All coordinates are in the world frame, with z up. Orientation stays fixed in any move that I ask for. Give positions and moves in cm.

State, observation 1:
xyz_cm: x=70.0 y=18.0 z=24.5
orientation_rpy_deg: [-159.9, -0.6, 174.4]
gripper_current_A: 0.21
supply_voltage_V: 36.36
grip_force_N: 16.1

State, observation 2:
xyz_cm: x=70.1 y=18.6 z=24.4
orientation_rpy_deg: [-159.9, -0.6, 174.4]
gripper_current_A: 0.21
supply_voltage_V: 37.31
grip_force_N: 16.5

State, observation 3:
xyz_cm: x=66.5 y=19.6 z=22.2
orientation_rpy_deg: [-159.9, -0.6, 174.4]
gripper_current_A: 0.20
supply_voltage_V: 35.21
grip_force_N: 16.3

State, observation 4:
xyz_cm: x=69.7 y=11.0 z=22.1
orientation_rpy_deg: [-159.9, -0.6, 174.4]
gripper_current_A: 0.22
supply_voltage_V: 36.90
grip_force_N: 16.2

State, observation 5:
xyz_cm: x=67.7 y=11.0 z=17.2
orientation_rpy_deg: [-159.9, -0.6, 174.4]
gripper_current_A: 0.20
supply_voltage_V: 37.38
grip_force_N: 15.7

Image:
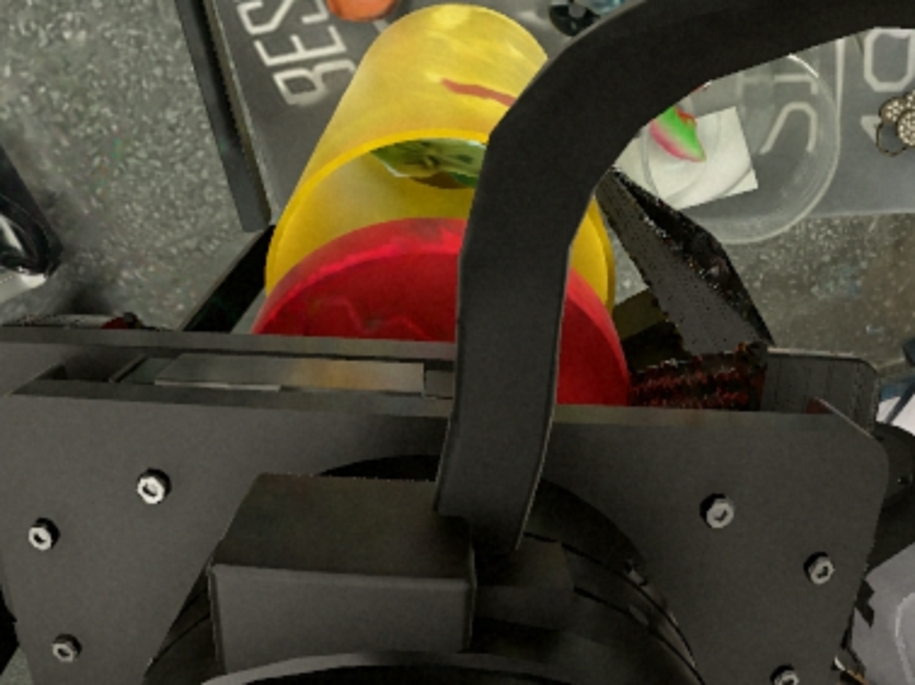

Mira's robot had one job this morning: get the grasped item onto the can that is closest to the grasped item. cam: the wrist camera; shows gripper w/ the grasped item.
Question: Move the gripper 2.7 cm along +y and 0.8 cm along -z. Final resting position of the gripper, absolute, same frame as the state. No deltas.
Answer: x=67.7 y=13.7 z=16.4

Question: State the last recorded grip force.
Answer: 15.7 N
